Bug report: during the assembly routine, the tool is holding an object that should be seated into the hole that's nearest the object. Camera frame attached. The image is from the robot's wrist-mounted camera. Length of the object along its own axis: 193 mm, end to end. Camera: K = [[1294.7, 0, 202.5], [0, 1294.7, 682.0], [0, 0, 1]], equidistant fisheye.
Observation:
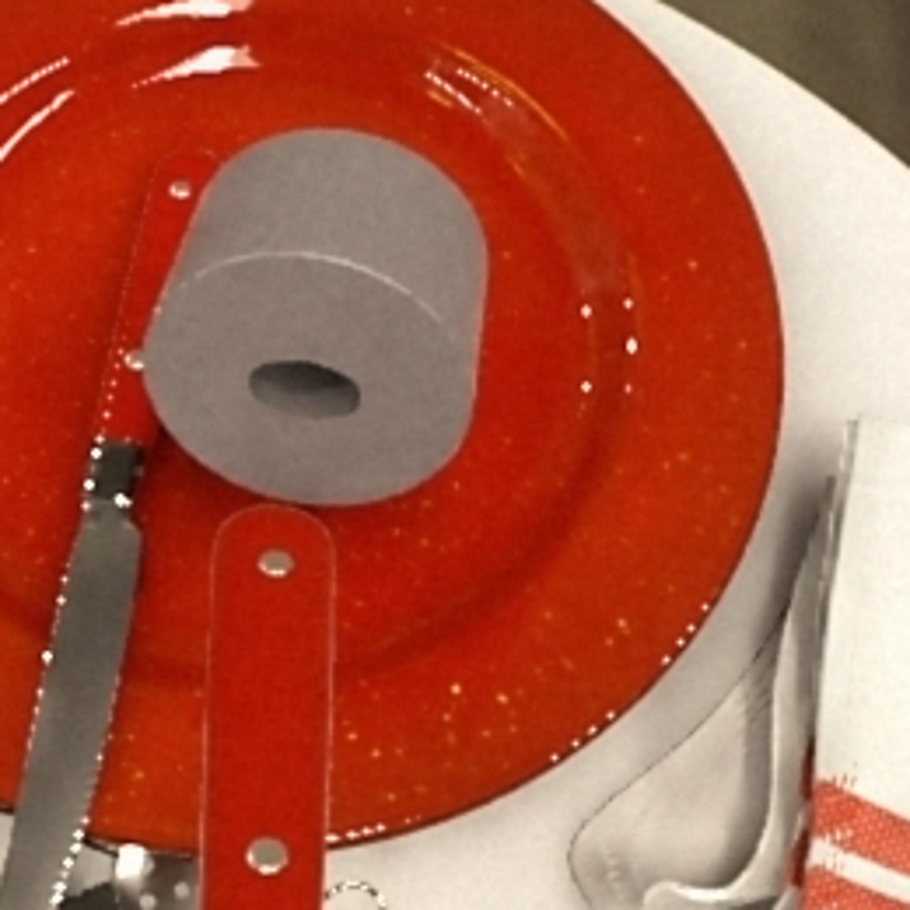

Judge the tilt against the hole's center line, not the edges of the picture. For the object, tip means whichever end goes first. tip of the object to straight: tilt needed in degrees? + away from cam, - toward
-7°
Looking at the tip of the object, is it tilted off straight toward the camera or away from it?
Away
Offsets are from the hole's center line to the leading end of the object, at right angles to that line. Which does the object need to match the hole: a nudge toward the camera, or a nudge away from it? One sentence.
It needs a nudge away from the camera.
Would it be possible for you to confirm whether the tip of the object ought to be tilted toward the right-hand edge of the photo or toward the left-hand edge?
It ought to be tilted toward the right-hand edge.
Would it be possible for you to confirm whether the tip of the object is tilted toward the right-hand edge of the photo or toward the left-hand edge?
It is tilted toward the left-hand edge.
